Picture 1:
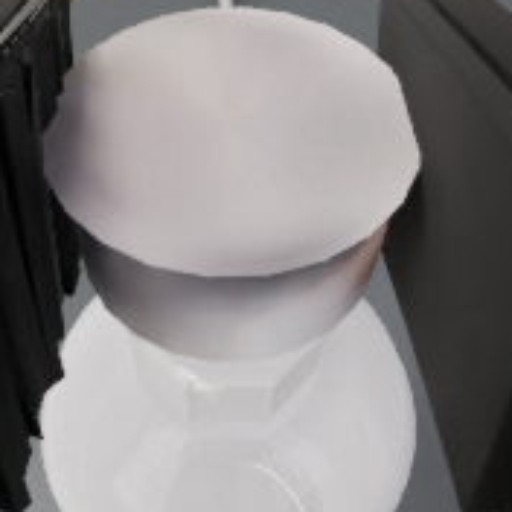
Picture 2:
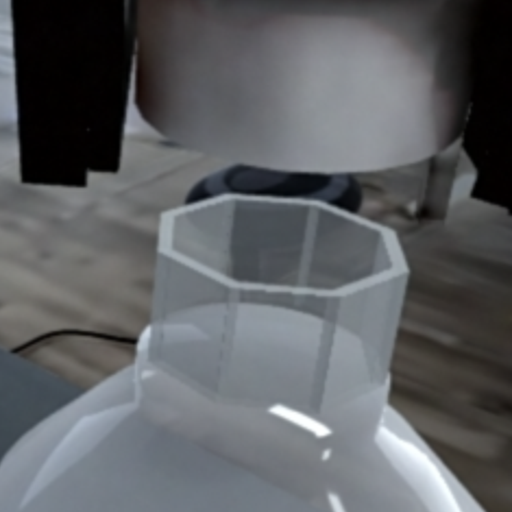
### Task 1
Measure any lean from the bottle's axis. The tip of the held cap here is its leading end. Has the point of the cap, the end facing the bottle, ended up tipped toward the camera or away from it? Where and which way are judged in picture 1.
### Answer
Toward the camera
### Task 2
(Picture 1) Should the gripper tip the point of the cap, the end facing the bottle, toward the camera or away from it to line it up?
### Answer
Away from it
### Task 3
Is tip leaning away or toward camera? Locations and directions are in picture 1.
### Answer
toward
